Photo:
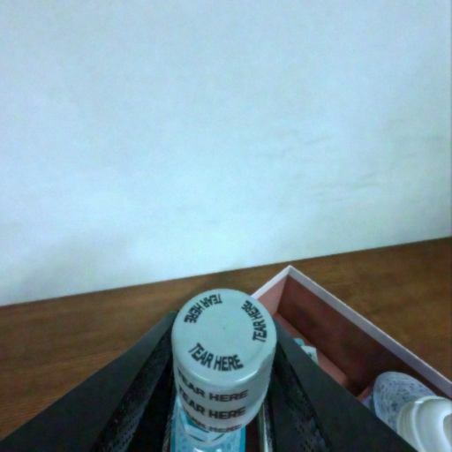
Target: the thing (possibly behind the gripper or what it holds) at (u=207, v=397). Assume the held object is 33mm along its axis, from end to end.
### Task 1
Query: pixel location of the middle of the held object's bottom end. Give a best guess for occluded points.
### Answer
(221, 379)

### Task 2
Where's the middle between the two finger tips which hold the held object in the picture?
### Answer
(223, 324)

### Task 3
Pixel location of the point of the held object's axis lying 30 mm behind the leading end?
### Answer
(224, 331)

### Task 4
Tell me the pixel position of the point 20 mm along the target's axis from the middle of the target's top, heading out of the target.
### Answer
(205, 382)

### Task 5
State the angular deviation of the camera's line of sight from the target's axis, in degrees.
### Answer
13.7°

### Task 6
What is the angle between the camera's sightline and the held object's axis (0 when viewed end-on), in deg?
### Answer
23.8°

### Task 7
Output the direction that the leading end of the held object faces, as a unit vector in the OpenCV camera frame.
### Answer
[-0.04, 0.84, 0.55]

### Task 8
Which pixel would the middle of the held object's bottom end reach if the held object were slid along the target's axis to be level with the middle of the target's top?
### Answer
(221, 398)

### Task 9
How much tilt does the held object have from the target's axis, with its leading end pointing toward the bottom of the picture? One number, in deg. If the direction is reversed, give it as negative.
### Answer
7.3

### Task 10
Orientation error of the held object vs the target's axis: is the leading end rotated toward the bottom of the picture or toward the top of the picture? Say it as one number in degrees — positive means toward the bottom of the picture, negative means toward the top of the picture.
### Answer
7.3
